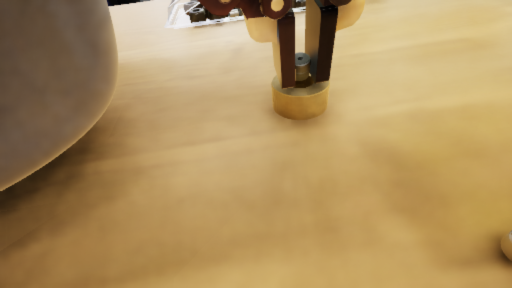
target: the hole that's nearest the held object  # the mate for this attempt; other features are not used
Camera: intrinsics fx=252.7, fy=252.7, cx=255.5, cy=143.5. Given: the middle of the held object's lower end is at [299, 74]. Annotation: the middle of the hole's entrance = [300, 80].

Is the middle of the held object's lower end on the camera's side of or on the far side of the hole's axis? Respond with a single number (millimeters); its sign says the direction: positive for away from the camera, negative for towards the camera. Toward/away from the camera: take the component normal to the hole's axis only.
-0.2
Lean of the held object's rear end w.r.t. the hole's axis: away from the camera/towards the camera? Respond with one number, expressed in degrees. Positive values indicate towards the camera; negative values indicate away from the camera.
+17
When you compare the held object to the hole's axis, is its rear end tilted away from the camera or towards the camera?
towards
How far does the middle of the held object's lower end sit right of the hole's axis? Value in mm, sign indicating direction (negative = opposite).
-0.5
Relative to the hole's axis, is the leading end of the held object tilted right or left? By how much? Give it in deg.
2° left
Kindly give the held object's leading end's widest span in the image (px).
20
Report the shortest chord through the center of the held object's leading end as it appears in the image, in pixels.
14
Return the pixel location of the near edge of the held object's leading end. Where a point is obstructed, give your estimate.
[299, 81]
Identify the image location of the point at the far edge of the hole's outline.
[300, 74]
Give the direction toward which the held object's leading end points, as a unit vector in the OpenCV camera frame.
[0.10, 0.50, 0.86]
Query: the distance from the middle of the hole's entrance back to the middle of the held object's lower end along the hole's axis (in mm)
4.2
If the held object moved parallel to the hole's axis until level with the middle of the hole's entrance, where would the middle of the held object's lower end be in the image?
[299, 81]
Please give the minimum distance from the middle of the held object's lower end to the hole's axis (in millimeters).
0.5
